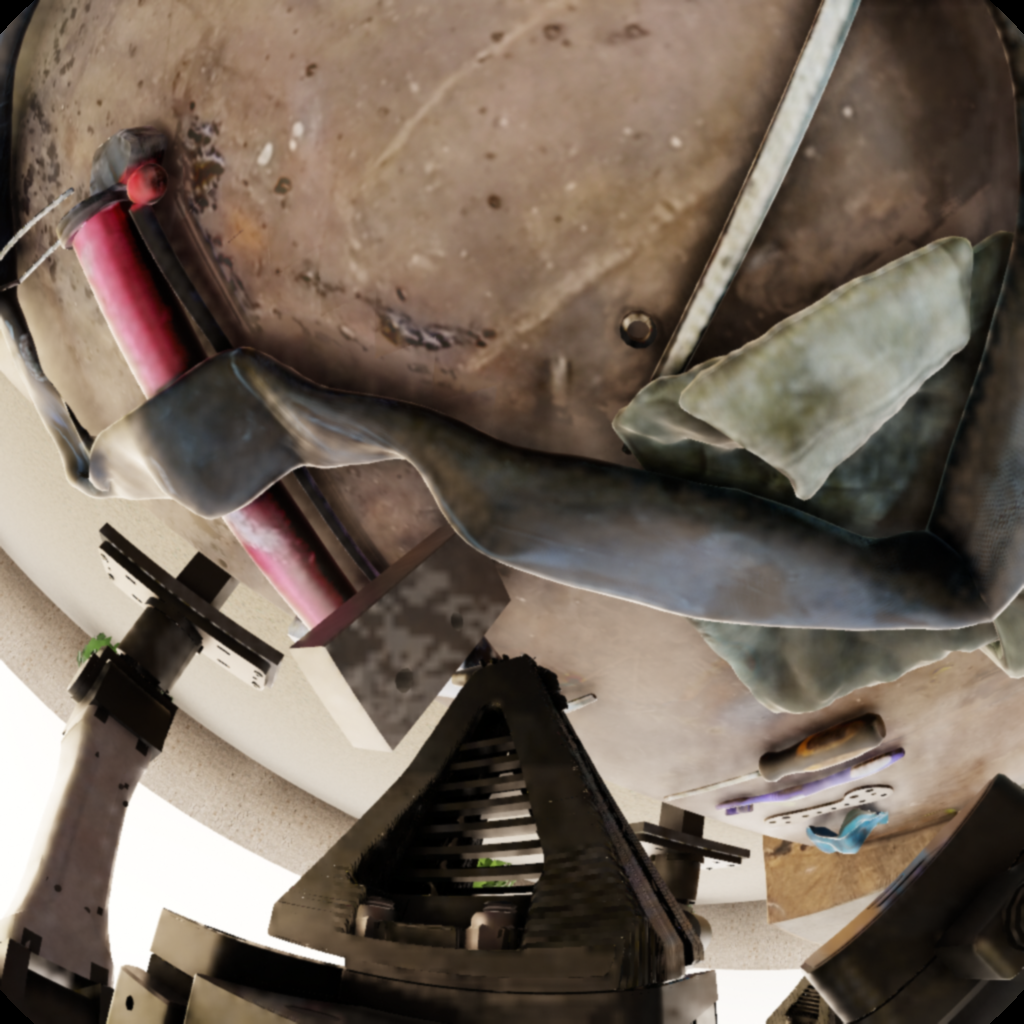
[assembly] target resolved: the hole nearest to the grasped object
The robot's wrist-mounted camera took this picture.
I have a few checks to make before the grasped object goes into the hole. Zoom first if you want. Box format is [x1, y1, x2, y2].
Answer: [350, 610, 500, 760]
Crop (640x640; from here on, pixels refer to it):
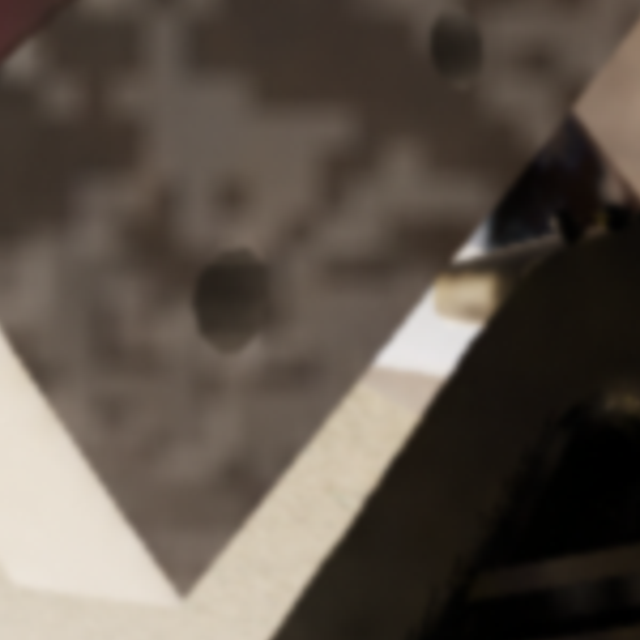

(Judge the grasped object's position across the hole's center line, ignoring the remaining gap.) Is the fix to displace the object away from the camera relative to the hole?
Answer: Yes

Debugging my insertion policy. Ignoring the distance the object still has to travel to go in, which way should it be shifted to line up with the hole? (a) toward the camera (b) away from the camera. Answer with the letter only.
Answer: b

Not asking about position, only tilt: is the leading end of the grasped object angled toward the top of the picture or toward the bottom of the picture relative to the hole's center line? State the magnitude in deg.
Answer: 1.4° down
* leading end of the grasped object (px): (448, 292)
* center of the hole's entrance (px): (233, 299)
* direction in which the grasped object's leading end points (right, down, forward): [-0.83, 0.26, 0.49]

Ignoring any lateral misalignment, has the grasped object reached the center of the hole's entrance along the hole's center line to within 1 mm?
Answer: no
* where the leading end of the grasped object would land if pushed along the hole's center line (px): (198, 300)
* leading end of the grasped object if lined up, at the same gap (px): (483, 291)
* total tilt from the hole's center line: 1.4°
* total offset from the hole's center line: 3 mm
